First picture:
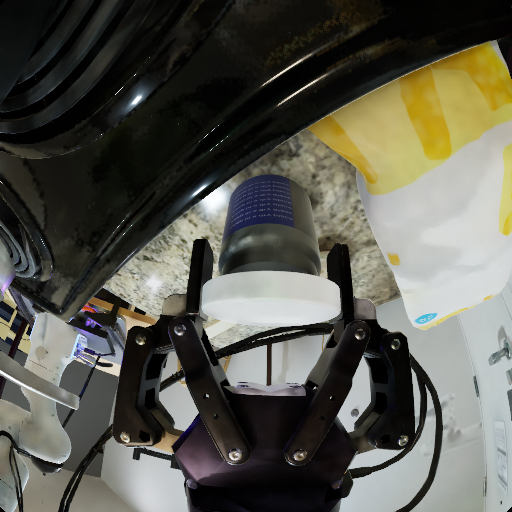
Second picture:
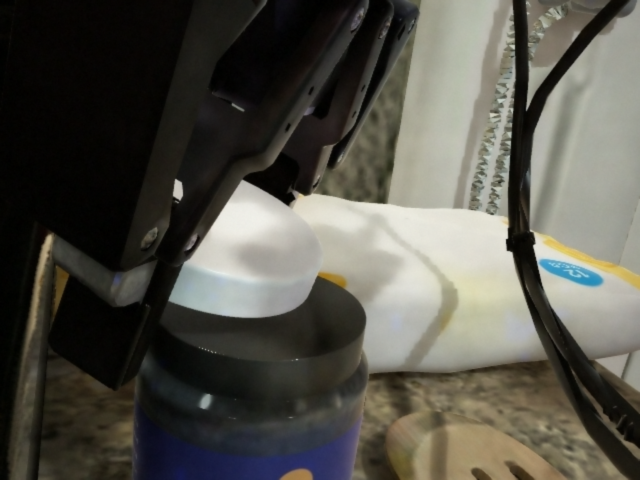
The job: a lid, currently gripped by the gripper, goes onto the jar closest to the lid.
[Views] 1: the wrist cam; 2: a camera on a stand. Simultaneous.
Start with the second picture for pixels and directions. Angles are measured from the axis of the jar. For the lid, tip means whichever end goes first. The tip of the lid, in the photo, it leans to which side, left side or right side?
left
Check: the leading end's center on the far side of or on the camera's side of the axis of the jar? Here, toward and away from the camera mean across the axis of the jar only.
Far side
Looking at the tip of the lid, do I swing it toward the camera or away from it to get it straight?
Toward
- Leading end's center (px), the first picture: (271, 294)
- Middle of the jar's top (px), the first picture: (269, 294)
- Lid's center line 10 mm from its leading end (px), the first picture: (270, 314)
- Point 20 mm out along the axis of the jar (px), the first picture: (268, 325)
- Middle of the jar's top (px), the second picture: (260, 302)
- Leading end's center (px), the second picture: (200, 244)
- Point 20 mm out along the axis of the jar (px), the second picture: (267, 234)
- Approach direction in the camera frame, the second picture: [-0.12, 0.93, 0.33]
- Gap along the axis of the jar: 12.4 mm
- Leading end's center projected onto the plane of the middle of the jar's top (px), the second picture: (197, 285)
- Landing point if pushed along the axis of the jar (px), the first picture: (271, 273)
